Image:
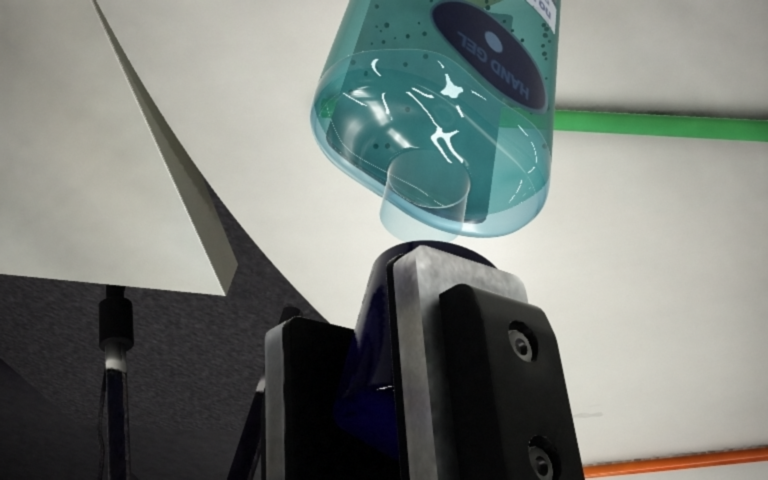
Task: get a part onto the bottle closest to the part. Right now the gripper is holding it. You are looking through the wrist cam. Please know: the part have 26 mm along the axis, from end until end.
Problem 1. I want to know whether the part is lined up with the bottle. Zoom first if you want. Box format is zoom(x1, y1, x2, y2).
zoom(300, 30, 590, 320)
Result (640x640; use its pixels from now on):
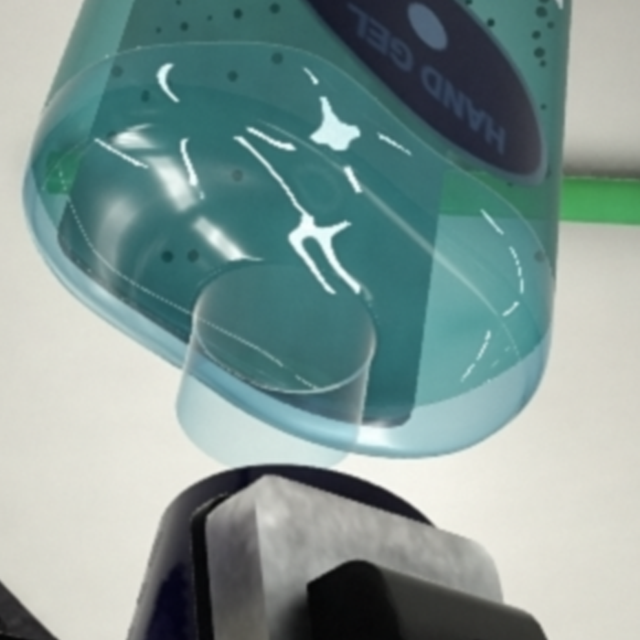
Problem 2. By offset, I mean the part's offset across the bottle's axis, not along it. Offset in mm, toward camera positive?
2.2 mm
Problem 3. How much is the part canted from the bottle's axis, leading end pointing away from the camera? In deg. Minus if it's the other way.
1
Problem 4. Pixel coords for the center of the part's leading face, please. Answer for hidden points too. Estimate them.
[305, 561]
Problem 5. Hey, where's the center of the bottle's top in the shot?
[287, 328]
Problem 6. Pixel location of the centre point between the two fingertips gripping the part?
[202, 616]
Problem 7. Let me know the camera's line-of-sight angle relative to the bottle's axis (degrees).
47 degrees
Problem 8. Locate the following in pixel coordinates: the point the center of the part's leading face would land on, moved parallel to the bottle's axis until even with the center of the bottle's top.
[347, 320]
